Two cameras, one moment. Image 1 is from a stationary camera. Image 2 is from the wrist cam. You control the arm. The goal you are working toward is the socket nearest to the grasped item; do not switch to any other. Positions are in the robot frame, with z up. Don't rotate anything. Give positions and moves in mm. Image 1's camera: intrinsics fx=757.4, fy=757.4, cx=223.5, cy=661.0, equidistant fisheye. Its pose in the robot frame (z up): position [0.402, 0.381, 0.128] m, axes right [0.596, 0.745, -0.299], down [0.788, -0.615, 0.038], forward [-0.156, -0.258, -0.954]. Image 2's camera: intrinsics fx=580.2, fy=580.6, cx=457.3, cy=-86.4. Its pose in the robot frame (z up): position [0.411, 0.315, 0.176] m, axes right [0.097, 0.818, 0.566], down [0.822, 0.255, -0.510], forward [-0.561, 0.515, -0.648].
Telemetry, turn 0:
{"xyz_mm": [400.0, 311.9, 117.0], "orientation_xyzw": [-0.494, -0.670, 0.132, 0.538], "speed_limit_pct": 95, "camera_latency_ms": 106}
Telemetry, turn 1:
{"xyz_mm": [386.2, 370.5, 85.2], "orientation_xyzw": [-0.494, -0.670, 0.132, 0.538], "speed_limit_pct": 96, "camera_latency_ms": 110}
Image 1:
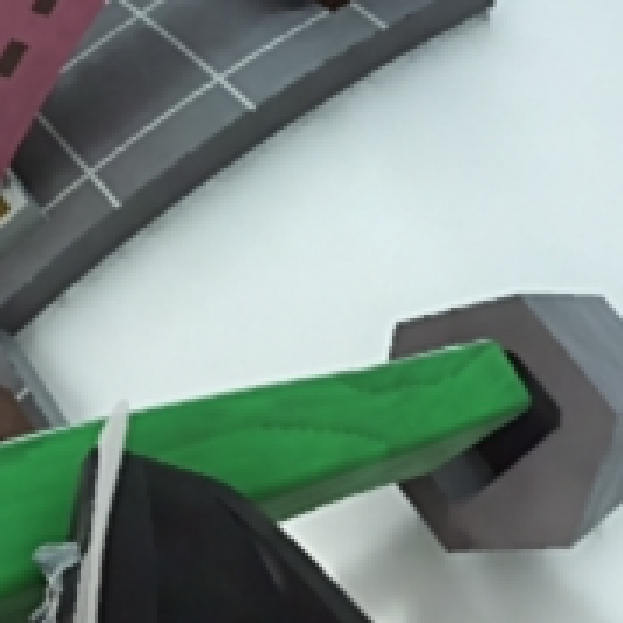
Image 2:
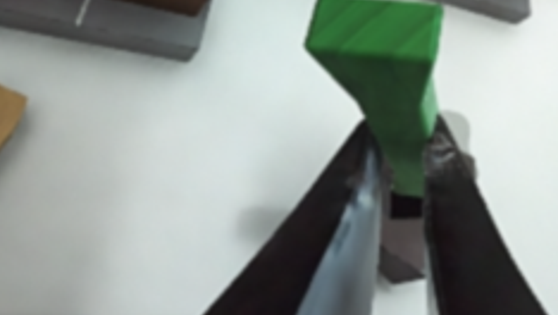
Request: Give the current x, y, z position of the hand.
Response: [386.2, 370.5, 85.2]

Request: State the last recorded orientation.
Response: [-0.494, -0.670, 0.132, 0.538]
